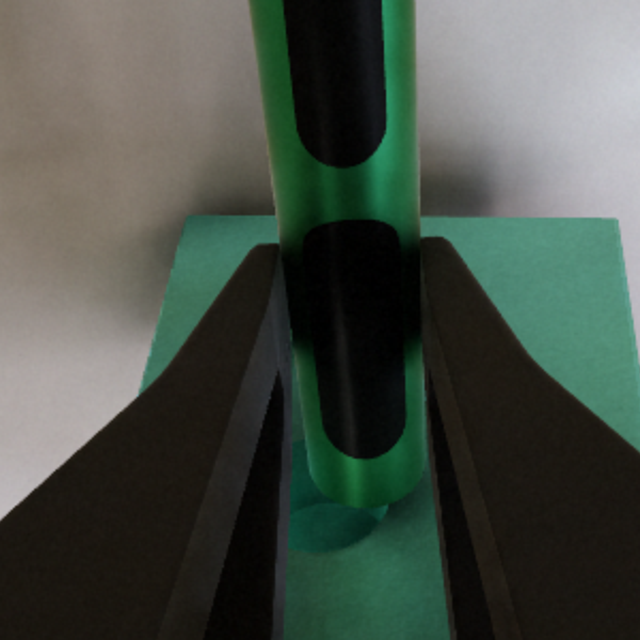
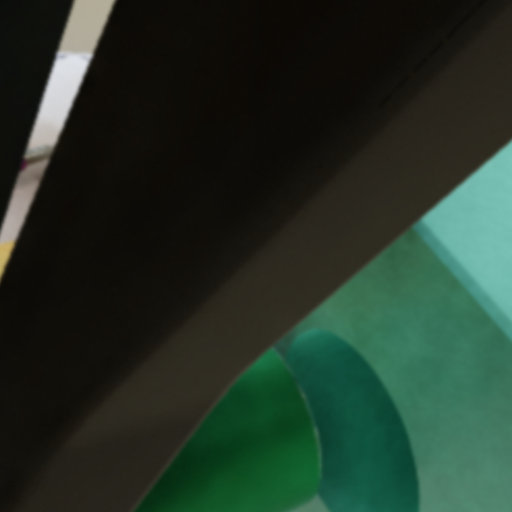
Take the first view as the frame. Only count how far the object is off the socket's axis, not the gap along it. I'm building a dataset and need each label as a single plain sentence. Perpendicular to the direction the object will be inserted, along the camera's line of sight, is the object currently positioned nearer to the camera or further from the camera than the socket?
It is positioned further from the camera.

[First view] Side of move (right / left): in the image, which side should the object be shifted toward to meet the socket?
Left
